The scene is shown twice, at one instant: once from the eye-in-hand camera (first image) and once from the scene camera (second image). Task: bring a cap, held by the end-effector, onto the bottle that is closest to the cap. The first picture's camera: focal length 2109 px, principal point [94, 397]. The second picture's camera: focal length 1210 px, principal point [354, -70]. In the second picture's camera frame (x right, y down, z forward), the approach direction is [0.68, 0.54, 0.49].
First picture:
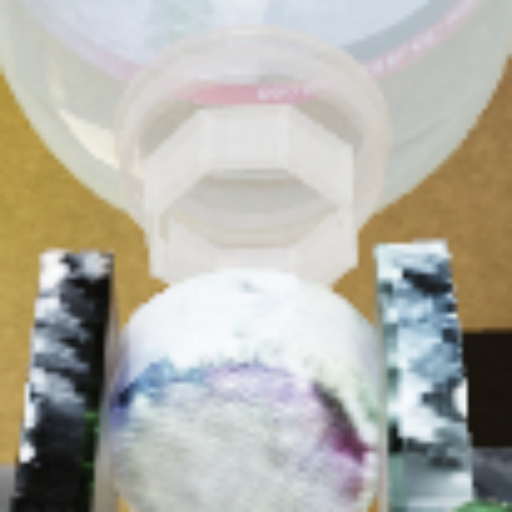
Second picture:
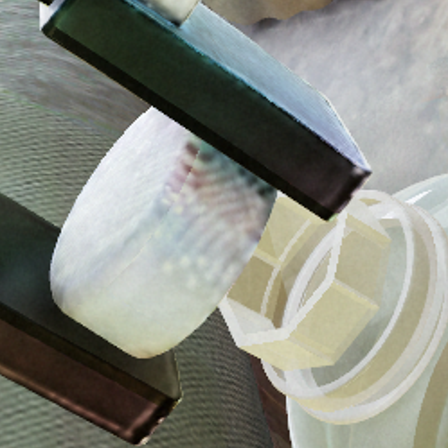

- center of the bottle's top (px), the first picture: [251, 237]
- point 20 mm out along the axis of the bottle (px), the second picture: [151, 185]
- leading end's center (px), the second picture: [201, 241]
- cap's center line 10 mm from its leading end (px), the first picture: [246, 452]
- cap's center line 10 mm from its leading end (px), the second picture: [127, 194]
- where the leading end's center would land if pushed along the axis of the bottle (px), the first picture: [248, 282]
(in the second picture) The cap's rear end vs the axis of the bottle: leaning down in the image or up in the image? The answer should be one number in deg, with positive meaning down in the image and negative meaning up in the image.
-3
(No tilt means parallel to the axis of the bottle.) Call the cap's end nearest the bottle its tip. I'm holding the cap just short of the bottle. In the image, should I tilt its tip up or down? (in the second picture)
Up
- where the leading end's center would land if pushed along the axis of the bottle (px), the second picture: [294, 293]
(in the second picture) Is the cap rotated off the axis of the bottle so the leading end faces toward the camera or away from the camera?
toward
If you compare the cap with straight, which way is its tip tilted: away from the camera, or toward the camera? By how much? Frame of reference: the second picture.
Toward the camera, 9 degrees
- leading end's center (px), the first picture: [248, 386]
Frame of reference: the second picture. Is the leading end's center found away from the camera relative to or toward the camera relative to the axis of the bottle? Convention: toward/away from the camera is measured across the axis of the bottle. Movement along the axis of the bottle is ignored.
toward
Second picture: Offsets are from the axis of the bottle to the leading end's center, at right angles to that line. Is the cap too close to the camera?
Yes.
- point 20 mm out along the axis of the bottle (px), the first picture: [250, 387]
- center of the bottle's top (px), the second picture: [280, 259]
